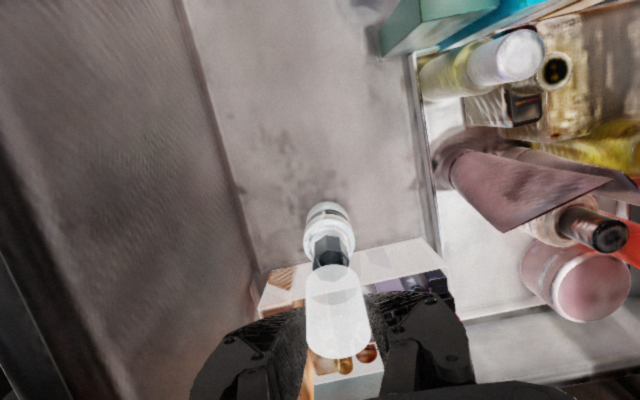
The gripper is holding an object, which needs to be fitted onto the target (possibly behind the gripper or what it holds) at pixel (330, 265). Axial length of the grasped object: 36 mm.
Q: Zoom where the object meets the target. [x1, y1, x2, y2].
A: [250, 180, 400, 330]
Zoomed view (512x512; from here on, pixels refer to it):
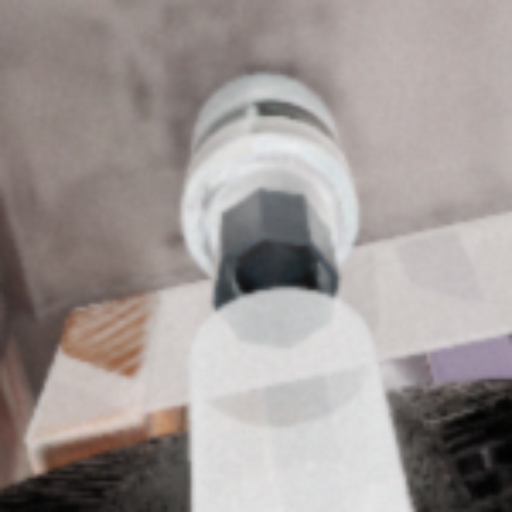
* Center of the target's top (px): [275, 291]
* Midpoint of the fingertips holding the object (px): [295, 439]
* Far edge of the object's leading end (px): [285, 426]
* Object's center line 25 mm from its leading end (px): [296, 480]
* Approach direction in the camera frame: [0.00, -0.25, 0.97]
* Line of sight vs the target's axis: 26°
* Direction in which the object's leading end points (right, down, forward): [-0.05, -0.48, 0.87]
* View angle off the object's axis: 44°
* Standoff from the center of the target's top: 35.1 mm
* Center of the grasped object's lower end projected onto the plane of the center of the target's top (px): [274, 270]

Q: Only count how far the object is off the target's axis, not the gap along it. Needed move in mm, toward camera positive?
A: -4.5 mm

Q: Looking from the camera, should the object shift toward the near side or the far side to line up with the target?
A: Far side

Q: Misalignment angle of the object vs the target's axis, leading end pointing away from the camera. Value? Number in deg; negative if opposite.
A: -15

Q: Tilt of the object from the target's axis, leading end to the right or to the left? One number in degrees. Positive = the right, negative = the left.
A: -2
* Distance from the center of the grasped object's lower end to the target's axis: 4.5 mm
